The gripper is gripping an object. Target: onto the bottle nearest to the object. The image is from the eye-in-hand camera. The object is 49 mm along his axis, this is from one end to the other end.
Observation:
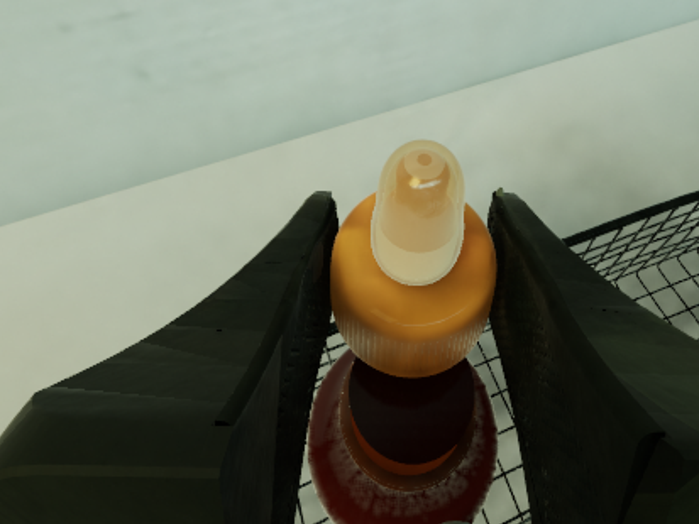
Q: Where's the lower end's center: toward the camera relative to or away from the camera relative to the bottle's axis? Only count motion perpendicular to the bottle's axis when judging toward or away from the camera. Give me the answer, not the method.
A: away
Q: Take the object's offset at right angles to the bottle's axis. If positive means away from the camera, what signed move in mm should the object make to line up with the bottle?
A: -16 mm
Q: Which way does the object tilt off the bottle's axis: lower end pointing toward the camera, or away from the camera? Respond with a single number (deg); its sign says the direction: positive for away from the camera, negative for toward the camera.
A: -1
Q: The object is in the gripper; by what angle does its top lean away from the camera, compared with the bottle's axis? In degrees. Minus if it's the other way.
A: +1
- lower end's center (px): [410, 290]
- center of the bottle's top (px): [411, 386]
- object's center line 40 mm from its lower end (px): [418, 183]
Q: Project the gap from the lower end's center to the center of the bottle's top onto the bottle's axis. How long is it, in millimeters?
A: Can't tell exactly from nearly end-on: roughly 0 to 12 mm. A look from the side would settle it.
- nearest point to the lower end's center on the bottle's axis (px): [412, 377]
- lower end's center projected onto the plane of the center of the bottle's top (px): [409, 302]
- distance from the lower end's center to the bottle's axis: 16 mm
